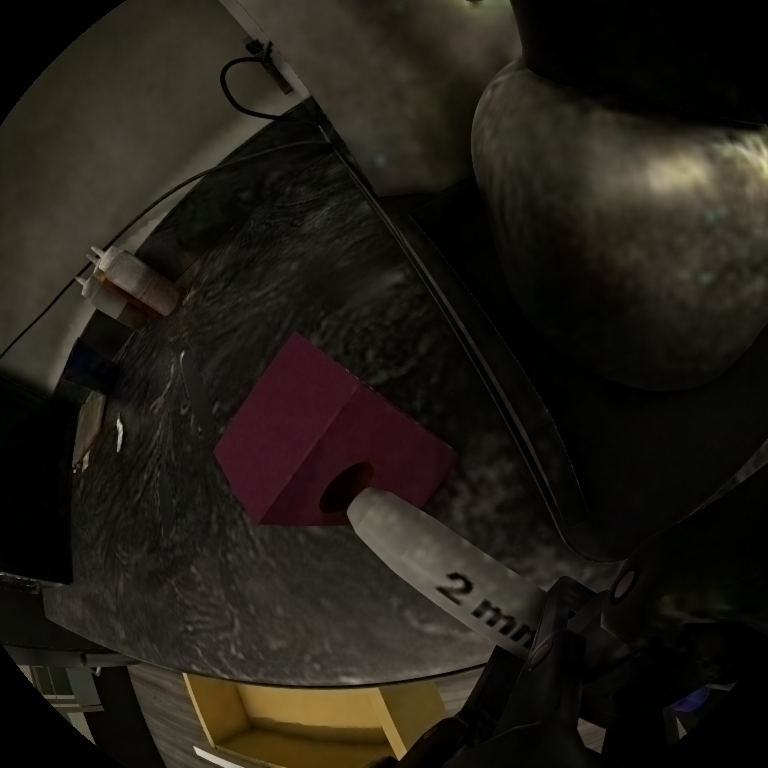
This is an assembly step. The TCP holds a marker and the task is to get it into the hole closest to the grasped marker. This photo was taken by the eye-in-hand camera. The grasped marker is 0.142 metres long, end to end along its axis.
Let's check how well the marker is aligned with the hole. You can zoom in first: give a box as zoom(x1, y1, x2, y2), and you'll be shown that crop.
zoom(230, 440, 500, 710)
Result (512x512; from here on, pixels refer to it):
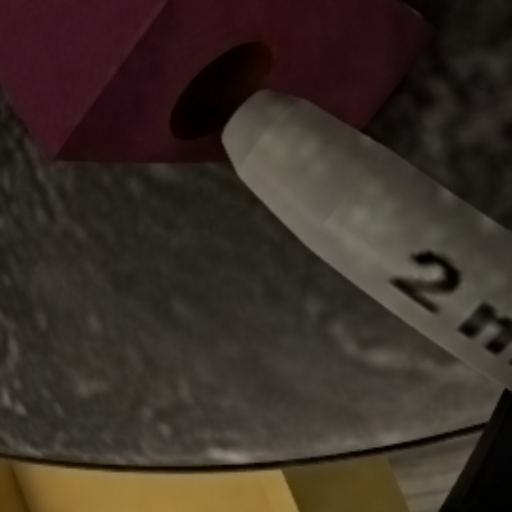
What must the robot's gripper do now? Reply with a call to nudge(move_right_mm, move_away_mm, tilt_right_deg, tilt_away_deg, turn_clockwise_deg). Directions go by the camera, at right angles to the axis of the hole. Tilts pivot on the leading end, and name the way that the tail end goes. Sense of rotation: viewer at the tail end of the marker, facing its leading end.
nudge(0.2, 3.4, -6, -7, 0)
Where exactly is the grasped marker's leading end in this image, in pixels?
[243, 114]
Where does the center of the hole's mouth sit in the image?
[223, 93]
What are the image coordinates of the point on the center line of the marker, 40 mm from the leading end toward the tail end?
[457, 272]
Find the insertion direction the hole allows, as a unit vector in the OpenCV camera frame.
[-0.67, -0.48, 0.56]
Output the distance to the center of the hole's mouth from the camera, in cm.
10.1 cm
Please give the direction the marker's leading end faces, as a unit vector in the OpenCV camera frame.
[-0.77, -0.48, 0.42]
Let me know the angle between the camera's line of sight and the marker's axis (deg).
73.5°
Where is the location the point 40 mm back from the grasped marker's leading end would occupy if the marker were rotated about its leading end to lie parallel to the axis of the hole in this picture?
[440, 297]
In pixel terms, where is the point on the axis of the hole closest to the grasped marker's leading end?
[249, 120]
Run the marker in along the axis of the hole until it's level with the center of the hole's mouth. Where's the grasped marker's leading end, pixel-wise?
[215, 86]
